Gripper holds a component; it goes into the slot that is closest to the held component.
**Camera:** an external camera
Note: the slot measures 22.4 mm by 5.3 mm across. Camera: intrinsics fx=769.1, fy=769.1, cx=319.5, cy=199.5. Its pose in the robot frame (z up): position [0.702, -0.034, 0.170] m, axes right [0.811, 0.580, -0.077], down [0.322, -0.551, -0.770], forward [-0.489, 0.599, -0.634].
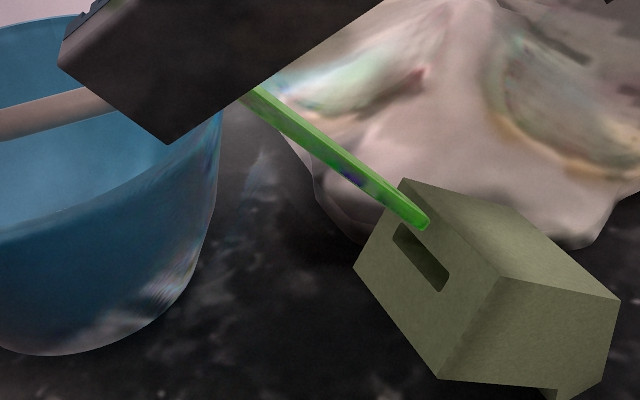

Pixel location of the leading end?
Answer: [418, 216]
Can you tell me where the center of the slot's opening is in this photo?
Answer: [419, 255]
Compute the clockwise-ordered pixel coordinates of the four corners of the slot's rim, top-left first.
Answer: [401, 220], [451, 274], [439, 294], [391, 238]
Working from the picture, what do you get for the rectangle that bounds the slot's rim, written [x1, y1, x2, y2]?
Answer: [391, 220, 451, 294]
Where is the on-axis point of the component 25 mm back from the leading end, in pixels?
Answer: [344, 162]
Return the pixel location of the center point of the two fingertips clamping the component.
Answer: [131, 32]
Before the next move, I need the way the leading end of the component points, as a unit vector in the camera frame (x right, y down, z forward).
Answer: [0.70, 0.47, 0.53]
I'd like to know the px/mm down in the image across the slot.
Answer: 4.3
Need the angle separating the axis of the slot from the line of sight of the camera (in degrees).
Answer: 47.3
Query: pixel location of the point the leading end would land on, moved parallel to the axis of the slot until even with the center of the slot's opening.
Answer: [427, 219]
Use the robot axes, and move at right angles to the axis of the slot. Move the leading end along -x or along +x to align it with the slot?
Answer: +x
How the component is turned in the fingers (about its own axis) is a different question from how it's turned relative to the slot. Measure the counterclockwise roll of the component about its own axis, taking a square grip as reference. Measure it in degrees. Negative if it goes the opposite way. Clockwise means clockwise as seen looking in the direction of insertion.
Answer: 26.5
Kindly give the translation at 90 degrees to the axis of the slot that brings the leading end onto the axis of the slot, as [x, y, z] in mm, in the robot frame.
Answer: [1.4, -5.9, -6.3]
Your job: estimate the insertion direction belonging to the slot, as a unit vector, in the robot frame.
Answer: [0.43, 0.70, -0.57]
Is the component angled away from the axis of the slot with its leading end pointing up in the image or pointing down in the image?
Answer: down
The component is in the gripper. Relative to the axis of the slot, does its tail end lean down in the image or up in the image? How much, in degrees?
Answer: 17.3° up
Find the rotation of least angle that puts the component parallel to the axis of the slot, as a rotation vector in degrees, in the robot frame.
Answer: [15, -4, 7]
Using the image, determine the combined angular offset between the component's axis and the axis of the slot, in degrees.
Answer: 17.3
